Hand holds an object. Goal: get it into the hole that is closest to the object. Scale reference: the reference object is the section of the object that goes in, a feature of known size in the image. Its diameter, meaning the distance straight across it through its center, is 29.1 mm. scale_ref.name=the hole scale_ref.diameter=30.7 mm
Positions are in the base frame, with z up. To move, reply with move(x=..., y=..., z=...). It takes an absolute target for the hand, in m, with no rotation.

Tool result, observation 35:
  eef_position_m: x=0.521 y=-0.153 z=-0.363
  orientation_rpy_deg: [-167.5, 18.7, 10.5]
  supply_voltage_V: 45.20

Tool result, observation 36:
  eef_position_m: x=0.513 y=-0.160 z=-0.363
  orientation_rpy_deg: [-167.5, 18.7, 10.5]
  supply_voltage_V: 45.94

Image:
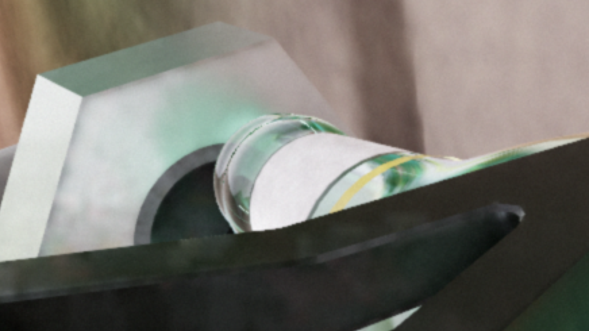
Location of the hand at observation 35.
x=0.521 y=-0.153 z=-0.363
